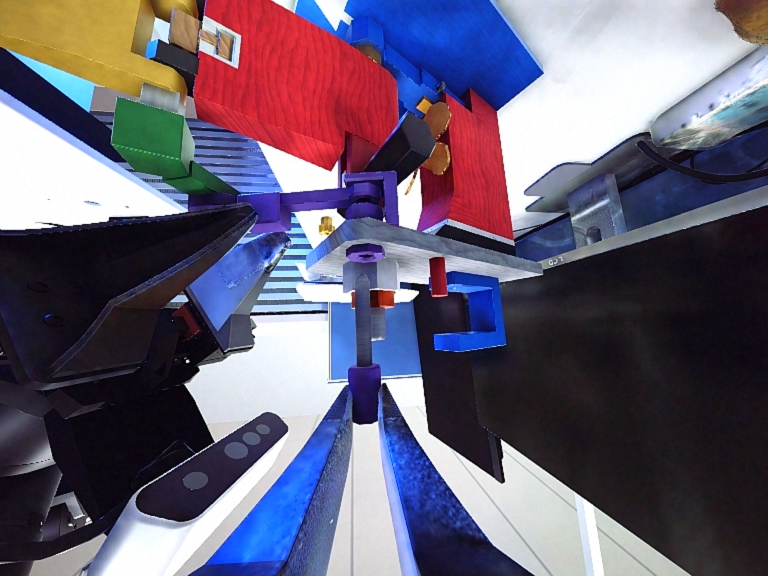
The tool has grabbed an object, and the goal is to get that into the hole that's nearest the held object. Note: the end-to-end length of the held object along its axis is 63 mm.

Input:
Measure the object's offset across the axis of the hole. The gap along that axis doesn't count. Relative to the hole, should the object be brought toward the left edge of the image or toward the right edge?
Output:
It should be brought toward the right edge.

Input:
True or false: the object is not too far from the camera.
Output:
True
